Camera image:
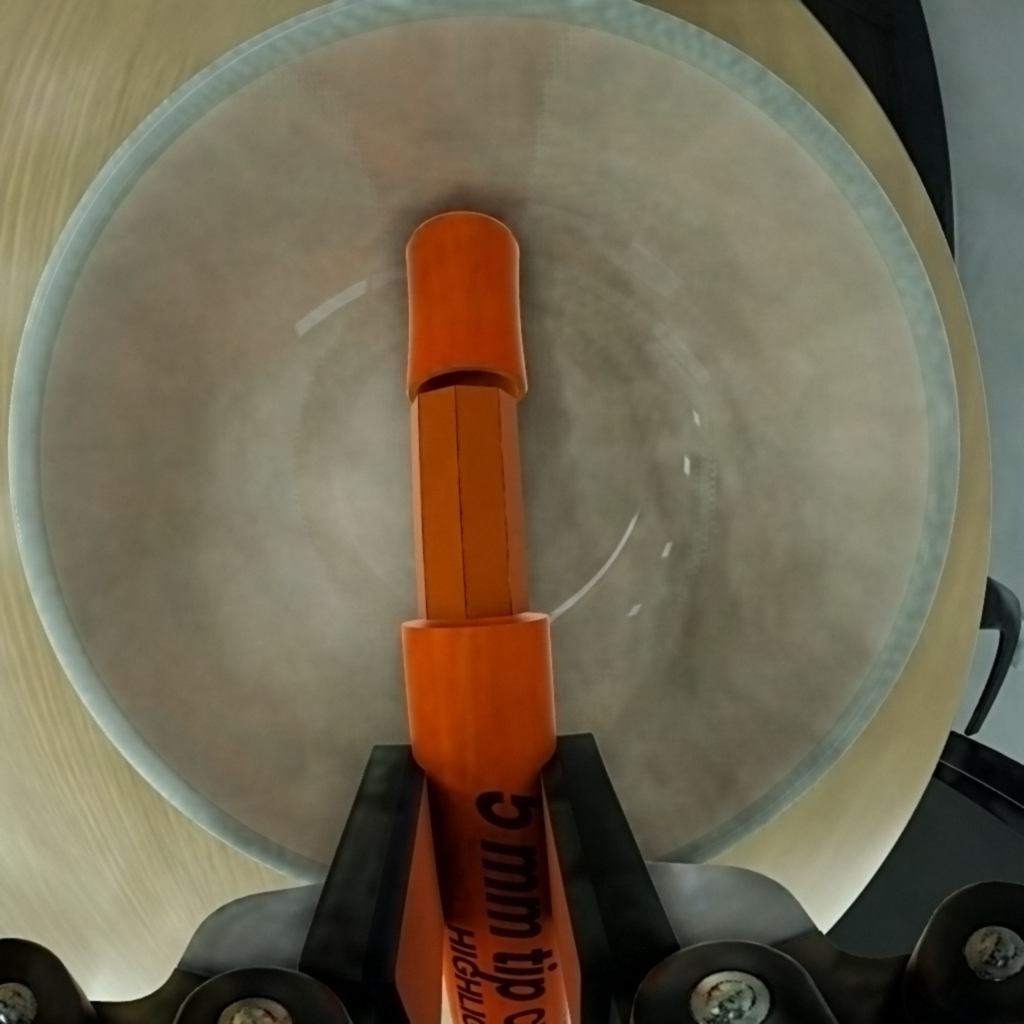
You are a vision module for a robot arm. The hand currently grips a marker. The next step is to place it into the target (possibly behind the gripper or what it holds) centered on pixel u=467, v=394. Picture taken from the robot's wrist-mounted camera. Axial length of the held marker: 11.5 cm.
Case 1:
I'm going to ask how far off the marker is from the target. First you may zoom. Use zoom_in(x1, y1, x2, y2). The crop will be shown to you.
zoom_in(170, 250, 780, 860)
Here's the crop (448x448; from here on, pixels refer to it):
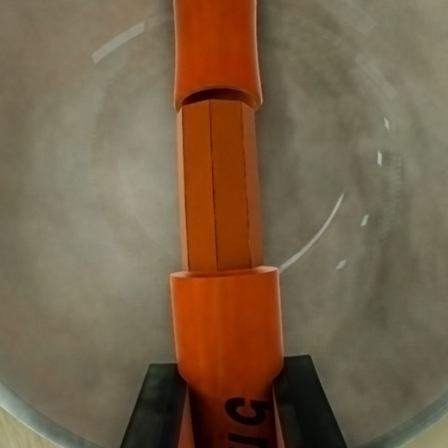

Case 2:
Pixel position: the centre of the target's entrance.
(218, 105)

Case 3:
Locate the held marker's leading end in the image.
(215, 112)

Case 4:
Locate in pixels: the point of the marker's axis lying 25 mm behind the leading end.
(222, 259)

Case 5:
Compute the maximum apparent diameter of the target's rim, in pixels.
75

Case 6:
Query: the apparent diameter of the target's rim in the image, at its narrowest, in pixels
32

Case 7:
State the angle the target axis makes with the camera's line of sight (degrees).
65

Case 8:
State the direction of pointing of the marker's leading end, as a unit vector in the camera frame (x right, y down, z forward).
[-0.06, -0.99, 0.11]

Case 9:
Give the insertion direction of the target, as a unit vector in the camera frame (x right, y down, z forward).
[-0.06, -0.97, 0.22]

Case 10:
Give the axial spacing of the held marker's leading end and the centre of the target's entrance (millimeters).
5.3

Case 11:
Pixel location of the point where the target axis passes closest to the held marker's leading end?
(219, 130)

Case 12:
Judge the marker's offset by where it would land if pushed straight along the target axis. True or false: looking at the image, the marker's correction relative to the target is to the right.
True

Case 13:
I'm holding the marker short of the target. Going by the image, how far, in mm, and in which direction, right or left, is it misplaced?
0.6 mm, left

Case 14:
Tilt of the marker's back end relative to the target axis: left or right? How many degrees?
0°

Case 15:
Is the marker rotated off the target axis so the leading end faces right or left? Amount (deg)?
0°

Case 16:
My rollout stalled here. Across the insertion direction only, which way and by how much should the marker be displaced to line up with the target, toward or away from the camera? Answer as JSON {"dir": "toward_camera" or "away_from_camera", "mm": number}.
{"dir": "away_from_camera", "mm": 8.6}

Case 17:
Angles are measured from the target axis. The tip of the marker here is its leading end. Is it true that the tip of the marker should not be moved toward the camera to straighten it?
Yes

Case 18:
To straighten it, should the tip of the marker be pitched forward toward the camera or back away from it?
The tip should be pitched back away from the camera.
